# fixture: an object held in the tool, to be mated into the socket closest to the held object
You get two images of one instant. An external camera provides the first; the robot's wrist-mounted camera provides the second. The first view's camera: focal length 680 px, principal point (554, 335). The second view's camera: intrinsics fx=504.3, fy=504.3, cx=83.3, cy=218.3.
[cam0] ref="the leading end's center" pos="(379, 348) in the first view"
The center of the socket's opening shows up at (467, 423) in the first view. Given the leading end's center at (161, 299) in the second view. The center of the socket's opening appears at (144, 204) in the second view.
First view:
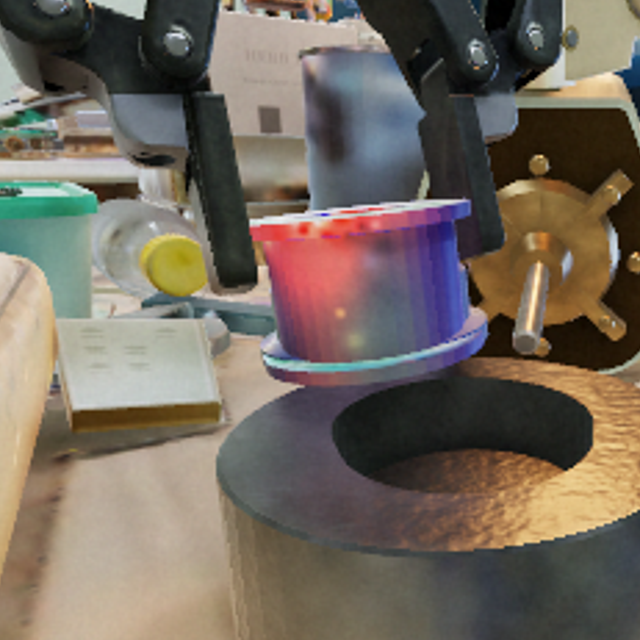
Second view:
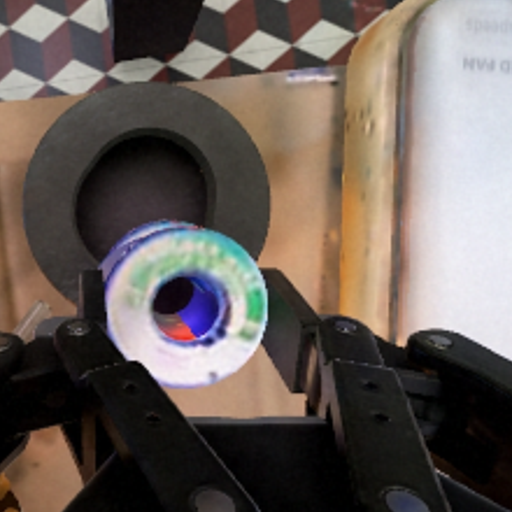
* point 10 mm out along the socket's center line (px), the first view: (466, 379)
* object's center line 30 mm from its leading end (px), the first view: (360, 225)
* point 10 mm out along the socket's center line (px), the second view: (146, 204)
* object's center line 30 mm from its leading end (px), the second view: (178, 322)
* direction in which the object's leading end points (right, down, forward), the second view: [-0.02, -0.08, 1.00]
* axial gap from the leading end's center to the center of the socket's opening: 8.4 mm
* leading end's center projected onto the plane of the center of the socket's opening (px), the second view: (160, 295)
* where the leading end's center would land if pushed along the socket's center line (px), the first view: (381, 381)
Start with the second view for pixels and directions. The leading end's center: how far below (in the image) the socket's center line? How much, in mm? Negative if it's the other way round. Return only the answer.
35.0
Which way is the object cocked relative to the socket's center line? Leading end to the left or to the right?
left
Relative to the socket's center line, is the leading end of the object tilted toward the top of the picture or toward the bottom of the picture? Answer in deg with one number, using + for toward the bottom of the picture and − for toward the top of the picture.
-4
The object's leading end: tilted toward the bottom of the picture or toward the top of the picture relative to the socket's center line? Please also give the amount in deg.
up, 4 degrees
